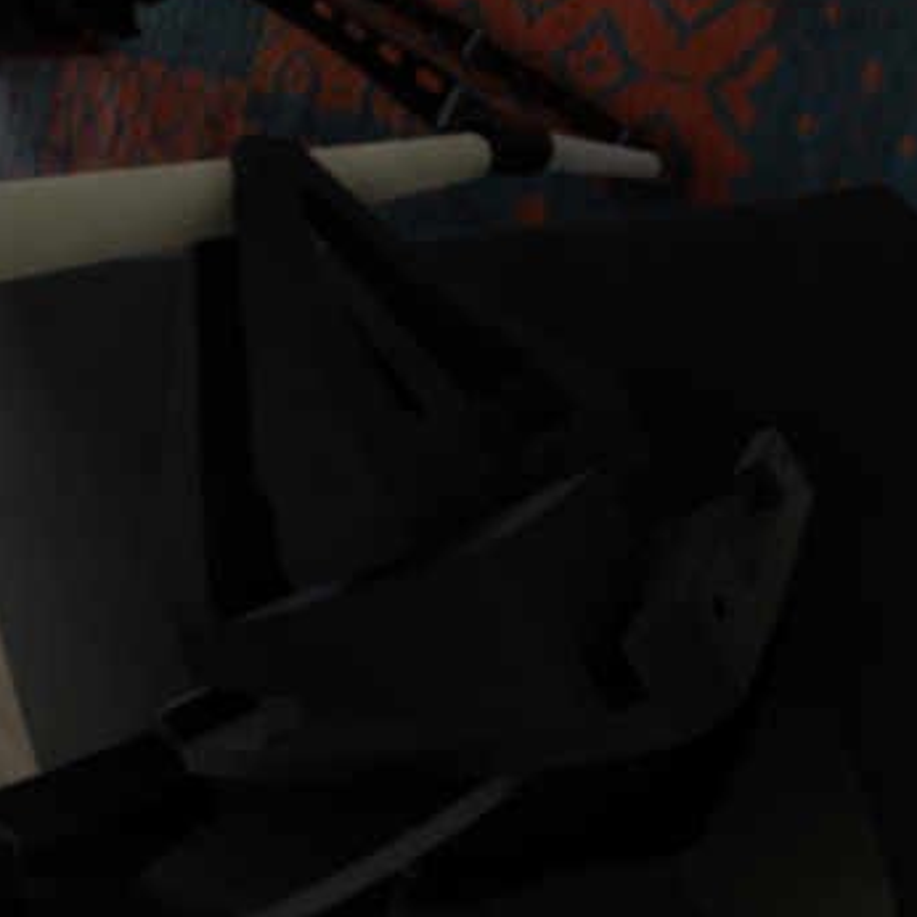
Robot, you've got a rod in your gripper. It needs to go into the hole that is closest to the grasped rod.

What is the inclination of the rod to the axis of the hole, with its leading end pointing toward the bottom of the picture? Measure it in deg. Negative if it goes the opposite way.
-7

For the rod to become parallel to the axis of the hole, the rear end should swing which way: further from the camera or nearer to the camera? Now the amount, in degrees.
further, 6°

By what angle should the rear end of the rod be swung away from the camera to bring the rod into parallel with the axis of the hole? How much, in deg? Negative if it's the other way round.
6

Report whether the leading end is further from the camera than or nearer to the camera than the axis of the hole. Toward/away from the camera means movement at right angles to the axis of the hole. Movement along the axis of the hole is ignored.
nearer

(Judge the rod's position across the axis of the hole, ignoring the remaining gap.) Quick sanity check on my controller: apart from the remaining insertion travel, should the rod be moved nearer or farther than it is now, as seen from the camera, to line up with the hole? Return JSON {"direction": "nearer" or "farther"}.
{"direction": "farther"}
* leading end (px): [470, 156]
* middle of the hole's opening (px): [476, 141]
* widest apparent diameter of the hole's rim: 45 px
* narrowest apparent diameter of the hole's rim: 38 px
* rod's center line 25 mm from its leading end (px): [429, 163]
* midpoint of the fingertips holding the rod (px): [240, 163]
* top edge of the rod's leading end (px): [472, 133]
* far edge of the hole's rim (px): [458, 138]
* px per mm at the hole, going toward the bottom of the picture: 3.3
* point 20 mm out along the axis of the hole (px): [440, 135]
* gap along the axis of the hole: 6.3 mm
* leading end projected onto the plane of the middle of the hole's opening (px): [481, 157]
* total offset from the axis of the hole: 5.2 mm
